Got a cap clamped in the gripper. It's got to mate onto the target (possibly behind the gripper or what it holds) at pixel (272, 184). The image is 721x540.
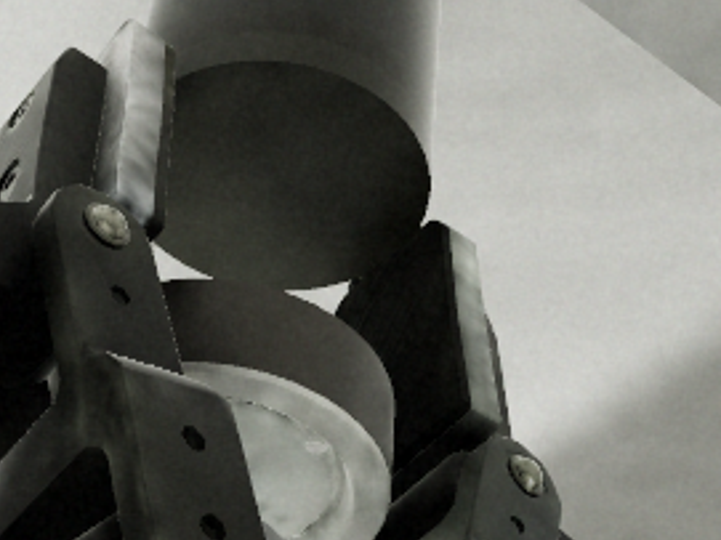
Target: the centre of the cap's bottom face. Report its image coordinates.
(218, 402)
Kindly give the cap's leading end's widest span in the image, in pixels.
351 px
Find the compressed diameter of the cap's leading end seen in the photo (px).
227 px
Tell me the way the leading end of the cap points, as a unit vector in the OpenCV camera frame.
[0.09, -0.75, 0.66]
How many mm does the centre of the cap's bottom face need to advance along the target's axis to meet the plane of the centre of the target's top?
35.1 mm
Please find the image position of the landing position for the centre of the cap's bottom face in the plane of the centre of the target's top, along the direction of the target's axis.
(248, 189)
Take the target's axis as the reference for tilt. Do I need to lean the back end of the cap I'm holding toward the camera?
No.
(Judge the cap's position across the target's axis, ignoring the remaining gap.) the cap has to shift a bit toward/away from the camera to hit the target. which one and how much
toward, 1.6 mm
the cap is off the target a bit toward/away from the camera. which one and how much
away, 1.6 mm
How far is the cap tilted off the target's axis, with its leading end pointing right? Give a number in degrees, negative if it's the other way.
-1
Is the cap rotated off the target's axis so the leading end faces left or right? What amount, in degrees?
Left, 1°
